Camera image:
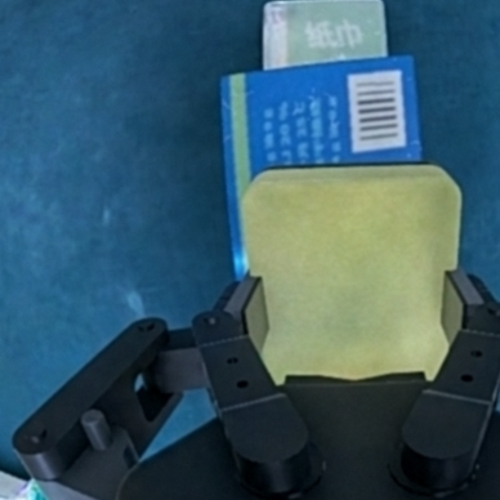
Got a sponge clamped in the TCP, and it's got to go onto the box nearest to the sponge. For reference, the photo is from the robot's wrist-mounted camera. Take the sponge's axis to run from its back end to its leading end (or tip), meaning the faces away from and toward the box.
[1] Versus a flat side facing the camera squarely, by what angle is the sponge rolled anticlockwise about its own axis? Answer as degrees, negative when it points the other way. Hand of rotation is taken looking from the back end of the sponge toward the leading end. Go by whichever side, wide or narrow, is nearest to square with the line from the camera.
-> 0.0
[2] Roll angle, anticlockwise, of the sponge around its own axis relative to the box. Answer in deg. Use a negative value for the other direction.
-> -1.9
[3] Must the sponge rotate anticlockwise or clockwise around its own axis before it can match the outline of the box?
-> Anticlockwise
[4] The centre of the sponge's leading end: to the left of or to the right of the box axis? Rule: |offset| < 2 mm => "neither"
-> Right
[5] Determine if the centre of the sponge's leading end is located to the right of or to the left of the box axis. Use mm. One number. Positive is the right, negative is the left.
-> +6
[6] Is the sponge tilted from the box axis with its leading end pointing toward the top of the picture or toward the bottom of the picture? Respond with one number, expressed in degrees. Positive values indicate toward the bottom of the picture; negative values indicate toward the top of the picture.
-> -15.8
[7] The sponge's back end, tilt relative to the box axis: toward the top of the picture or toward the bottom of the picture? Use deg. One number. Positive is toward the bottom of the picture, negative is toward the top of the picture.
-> +15.8
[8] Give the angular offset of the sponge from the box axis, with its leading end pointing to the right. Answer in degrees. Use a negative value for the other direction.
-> +4.6
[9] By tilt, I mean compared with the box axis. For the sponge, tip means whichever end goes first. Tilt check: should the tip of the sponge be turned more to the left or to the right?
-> left
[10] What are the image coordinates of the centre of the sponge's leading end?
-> [353, 290]
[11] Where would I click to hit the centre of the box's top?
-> [333, 273]
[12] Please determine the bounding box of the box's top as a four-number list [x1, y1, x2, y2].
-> [219, 54, 434, 457]
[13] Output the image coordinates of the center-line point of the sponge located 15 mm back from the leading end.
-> [354, 309]
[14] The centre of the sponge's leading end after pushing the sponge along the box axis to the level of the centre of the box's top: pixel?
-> [346, 272]
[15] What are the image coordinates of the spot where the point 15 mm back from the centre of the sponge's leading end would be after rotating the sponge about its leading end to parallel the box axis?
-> [357, 300]
